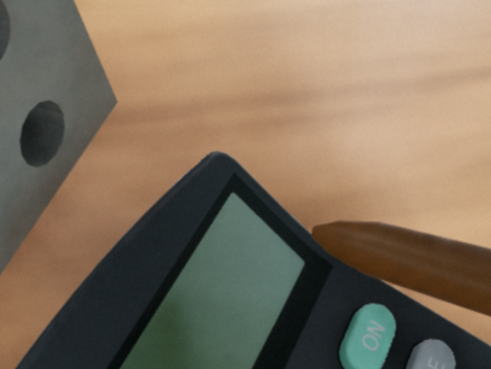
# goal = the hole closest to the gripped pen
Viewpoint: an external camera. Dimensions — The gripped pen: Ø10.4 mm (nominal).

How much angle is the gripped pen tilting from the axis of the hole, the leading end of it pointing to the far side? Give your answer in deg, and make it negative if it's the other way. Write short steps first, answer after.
If it were straight, the gripped pen would be seen about 76° from end-on
It's seen about 76° from end-on
Its tail end leans 76 - 76 = 0°
=> 0
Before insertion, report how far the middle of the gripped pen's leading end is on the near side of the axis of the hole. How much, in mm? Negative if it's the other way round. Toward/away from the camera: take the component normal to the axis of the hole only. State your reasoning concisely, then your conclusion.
Leading end at (313, 231), hole at (43, 134)
Gap along the axis ≈ 54.7 mm
Pushed straight in, it lands at (51, 149)
Its miss has a component of 12.3 px to the far side
Scale that way ≈ 3.17 px/mm
Offset = 12.3 / 3.17 = 3.9 mm
=> -3.9
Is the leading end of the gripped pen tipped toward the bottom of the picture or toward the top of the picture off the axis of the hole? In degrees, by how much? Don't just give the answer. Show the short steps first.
Leading end at (313, 231)
20 mm back along its center line: (433, 266)
If it were straight, that would be at (432, 268)
The difference has a component of 2.5 px toward the top of the picture
At about 6.39 px/mm, that's 2.5 / 6.39 = 0.4 mm
Its tail end leans asin(0.4 / 20) = 1° that way, so its leading end points toward the bottom of the picture
=> 1° down
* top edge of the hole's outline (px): (53, 101)
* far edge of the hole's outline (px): (62, 140)
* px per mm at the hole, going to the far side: 3.3
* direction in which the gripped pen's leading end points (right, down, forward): [-0.89, -0.27, 0.37]
